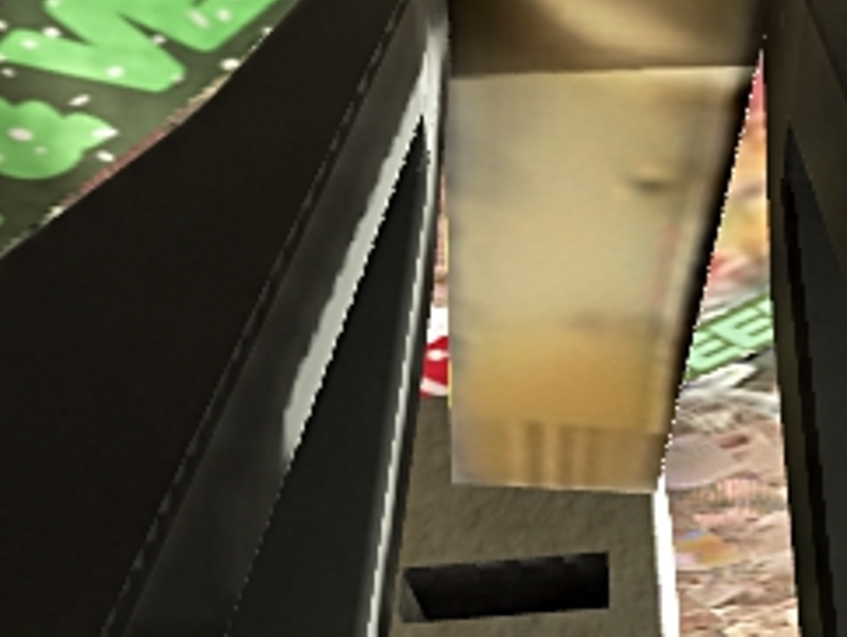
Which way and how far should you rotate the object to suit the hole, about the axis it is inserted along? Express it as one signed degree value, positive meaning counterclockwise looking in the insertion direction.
+5°
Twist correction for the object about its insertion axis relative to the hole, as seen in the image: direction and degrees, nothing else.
counterclockwise 5°
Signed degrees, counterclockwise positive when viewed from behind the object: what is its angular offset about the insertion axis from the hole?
-5
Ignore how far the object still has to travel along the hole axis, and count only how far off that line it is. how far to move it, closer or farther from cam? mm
farther, 4.6 mm
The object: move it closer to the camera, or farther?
Farther
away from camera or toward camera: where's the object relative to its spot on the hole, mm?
toward camera, 4.6 mm
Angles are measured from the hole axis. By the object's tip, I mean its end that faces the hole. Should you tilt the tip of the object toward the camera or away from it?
toward
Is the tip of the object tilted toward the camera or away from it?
away
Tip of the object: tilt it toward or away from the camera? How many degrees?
Toward, 6°
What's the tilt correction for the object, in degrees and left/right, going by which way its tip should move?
7° right
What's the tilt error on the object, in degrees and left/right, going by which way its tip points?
7° left
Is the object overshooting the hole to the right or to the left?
right
